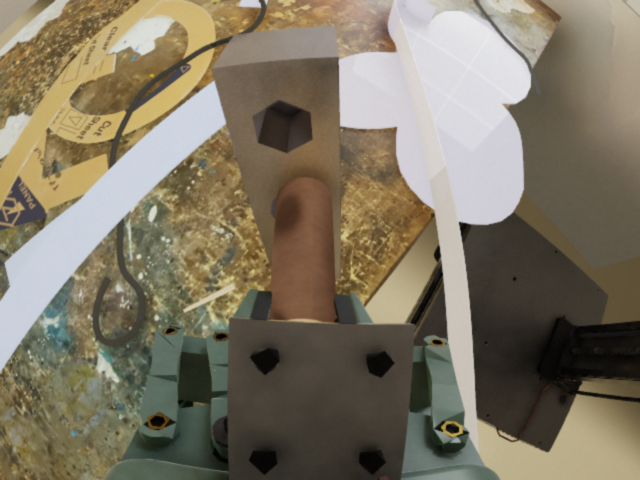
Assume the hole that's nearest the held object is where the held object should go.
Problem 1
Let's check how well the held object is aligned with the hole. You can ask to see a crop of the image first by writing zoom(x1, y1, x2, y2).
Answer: zoom(160, 70, 490, 400)
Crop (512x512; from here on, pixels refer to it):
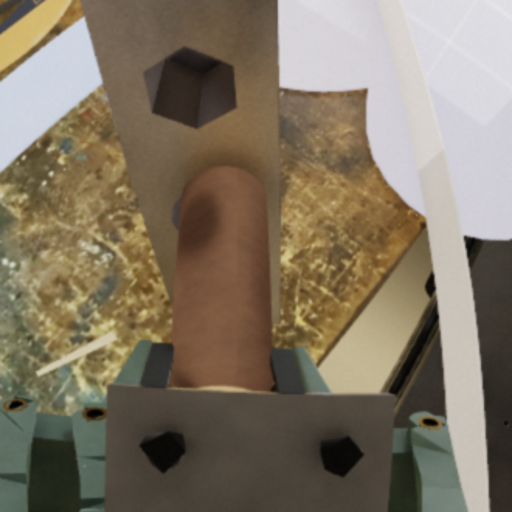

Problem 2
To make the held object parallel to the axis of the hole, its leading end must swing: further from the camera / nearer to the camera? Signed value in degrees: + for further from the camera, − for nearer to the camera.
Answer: 1

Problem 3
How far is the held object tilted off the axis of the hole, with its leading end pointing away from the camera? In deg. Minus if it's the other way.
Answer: -1

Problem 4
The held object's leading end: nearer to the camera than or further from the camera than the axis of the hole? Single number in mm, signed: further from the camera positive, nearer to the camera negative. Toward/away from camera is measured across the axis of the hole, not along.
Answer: -22.5

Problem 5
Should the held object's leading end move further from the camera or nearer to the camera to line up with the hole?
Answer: further

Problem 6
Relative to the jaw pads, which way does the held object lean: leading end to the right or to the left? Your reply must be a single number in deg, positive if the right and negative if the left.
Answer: -1

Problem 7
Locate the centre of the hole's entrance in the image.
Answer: (211, 217)

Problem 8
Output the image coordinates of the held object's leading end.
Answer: (224, 191)

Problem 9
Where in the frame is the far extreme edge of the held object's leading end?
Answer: (222, 216)

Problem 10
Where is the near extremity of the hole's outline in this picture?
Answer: (212, 189)

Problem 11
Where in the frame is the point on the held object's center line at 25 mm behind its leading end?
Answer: (223, 239)

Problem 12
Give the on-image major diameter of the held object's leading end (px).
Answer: 77

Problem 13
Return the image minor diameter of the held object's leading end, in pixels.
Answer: 52

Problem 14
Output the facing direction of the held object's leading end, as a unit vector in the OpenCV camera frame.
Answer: [-0.01, -0.82, 0.57]

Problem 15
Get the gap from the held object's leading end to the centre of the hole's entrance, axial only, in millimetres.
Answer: 5.0

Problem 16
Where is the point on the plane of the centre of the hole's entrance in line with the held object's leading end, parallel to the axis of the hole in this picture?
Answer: (224, 183)

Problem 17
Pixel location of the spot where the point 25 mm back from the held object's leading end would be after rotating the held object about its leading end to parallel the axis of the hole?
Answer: (222, 238)

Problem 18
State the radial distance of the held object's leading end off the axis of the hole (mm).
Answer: 23.1
